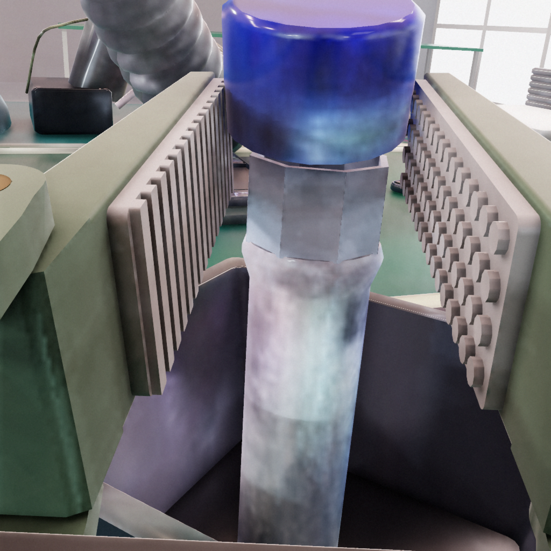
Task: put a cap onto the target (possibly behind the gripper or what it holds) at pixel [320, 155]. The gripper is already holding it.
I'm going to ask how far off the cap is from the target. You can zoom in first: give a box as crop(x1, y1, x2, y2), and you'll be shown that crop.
crop(140, 0, 480, 340)
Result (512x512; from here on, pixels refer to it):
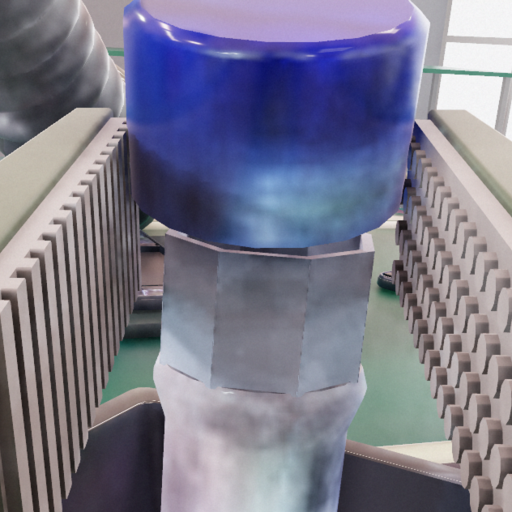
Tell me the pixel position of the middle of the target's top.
(271, 233)
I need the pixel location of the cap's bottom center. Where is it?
(265, 183)
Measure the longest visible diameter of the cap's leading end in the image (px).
273
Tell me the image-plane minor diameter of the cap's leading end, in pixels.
116
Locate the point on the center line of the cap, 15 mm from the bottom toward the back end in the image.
(272, 61)
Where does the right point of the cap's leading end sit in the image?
(403, 190)
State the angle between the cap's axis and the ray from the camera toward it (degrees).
66
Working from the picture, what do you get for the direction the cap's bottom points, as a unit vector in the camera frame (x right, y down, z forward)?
[-0.02, 0.78, 0.62]
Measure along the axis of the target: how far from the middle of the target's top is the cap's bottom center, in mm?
7.2 mm
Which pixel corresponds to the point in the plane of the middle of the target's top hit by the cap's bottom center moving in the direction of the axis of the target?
(260, 240)
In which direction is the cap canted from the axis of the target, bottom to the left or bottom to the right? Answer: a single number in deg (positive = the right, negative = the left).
1
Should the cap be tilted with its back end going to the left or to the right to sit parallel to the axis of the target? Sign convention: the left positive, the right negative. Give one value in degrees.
-1
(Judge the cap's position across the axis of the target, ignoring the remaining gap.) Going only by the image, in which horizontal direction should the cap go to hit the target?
Rightward
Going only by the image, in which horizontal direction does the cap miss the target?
Leftward
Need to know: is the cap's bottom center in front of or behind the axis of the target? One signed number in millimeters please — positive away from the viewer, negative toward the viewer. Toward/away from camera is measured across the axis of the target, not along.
-4.9
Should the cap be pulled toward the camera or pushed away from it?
pushed
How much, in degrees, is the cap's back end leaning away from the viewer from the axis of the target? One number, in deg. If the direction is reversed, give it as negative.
-16
